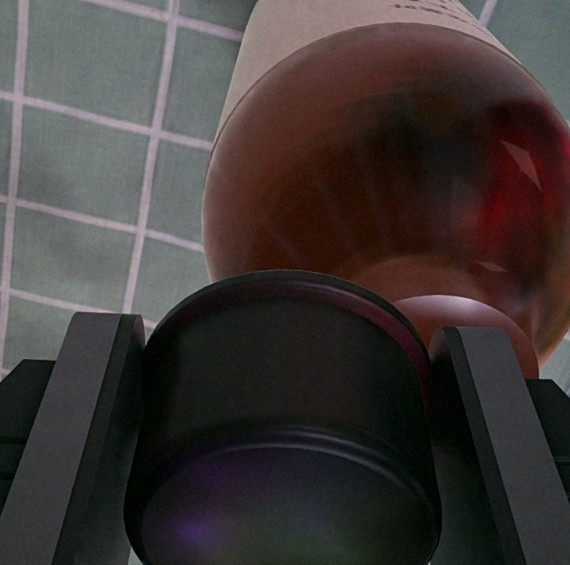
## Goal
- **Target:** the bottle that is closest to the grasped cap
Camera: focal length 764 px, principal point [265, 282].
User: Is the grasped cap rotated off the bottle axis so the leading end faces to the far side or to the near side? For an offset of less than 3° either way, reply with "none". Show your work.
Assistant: Leading end at [285, 386]
20 mm back along its center line: [281, 533]
If it were straight, that would be at [281, 518]
The difference has a component of 15.8 px to the far side
At about 7.59 px/mm, that's 15.8 / 7.59 = 2.1 mm
Its tail end leans asin(2.1 / 20) = 6° that way, so its leading end points to the near side
Answer: Near side

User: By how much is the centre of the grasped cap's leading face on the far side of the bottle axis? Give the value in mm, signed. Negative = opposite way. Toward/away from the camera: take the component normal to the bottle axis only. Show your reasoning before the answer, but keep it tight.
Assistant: Leading end at [285, 386], bottle at [427, 388]
Gap along the axis ≈ 3.4 mm
Pushed straight on, it lands at [285, 368]
Its miss has a component of 32.8 px to the near side
Scale that way ≈ 6.66 px/mm
Offset = 32.8 / 6.66 = 4.9 mm
Answer: -4.9

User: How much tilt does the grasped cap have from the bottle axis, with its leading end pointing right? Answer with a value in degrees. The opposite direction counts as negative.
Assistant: 1

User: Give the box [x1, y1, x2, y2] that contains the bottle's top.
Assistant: [318, 295, 538, 469]

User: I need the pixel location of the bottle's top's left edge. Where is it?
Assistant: [318, 398]

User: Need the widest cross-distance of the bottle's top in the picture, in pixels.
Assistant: 220 px

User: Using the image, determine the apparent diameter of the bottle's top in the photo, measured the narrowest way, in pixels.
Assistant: 172 px

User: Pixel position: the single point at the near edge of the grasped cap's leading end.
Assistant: [263, 268]

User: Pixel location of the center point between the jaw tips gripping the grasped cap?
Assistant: [284, 417]

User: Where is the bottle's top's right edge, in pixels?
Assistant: [540, 378]

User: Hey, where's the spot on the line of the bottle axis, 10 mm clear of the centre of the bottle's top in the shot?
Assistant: [441, 445]

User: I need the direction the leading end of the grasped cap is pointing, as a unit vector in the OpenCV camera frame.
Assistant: [0.04, -0.59, 0.81]
